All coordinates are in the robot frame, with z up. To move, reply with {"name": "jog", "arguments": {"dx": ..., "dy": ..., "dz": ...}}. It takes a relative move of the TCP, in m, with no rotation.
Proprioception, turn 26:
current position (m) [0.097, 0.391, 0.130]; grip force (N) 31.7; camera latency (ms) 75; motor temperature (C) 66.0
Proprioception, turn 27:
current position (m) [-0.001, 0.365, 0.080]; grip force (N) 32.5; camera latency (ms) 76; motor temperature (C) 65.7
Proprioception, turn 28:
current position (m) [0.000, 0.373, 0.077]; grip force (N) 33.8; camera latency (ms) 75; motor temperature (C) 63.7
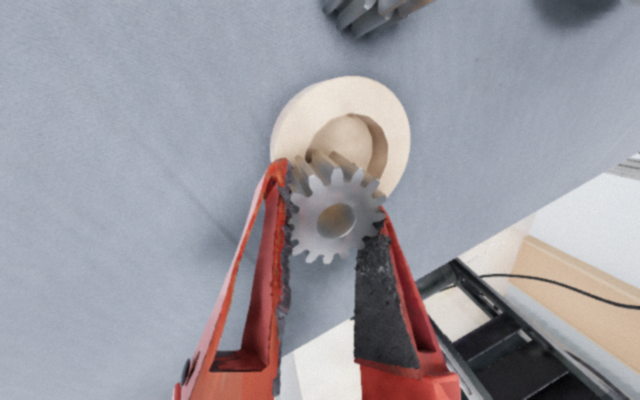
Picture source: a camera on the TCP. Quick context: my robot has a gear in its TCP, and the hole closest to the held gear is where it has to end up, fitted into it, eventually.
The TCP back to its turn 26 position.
{"name": "jog", "arguments": {"dx": 0.097, "dy": 0.018, "dz": 0.053}}
